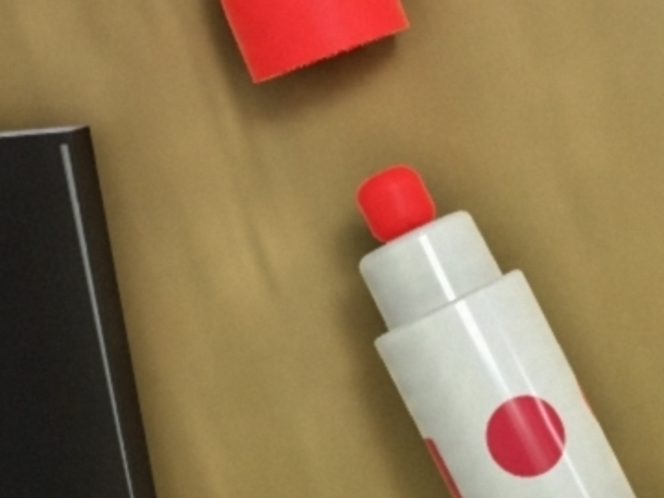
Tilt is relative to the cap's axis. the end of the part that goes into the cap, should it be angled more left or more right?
right

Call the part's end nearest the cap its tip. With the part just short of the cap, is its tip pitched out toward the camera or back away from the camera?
Back away from the camera

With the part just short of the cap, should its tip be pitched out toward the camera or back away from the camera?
Out toward the camera
